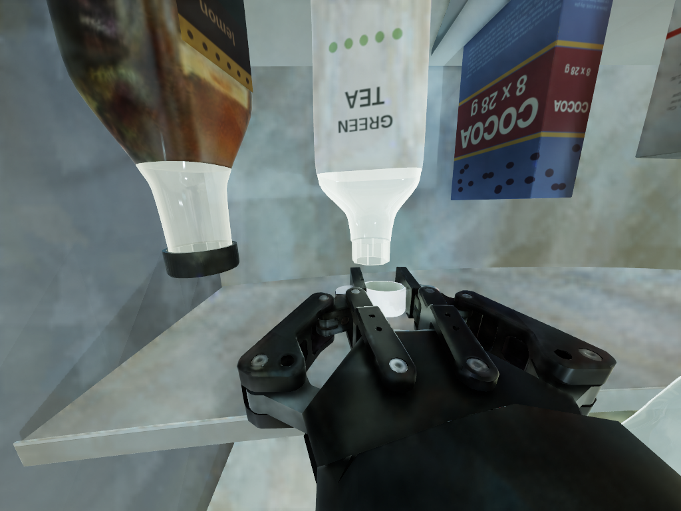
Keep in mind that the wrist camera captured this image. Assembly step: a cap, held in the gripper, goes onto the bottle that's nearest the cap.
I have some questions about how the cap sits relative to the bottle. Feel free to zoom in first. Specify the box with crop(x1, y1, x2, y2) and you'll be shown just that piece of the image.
crop(340, 240, 450, 350)
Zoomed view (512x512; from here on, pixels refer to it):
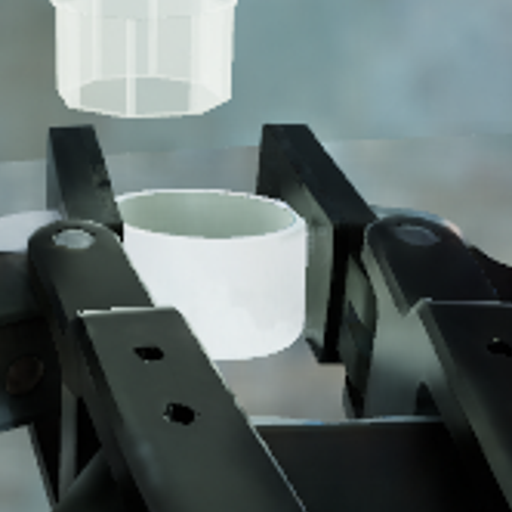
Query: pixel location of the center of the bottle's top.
[142, 94]
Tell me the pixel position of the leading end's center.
[200, 212]
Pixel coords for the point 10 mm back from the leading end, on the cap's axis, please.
[199, 278]
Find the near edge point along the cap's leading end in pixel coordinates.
[203, 241]
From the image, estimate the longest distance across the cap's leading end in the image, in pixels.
210
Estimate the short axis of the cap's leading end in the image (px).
52
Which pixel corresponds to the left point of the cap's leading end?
[97, 209]
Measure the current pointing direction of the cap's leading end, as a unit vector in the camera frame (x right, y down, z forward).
[-0.01, -0.99, -0.12]
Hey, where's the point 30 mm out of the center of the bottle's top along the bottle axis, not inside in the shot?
[139, 285]
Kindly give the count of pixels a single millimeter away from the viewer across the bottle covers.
1.8
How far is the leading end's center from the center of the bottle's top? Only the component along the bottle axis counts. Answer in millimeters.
17.6 mm
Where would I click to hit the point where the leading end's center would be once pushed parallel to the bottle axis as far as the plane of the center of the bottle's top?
[203, 97]
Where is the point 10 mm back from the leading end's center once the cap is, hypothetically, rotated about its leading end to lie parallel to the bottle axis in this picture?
[198, 275]
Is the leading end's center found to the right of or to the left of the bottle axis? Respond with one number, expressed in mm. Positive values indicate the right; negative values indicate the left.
8.8
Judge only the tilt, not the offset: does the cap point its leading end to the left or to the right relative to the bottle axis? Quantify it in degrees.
0°
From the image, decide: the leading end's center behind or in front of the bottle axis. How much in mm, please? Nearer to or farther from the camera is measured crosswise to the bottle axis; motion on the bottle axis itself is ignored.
0.6 mm in front
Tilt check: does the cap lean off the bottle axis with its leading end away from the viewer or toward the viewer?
away
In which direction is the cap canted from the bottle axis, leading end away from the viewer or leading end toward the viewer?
away
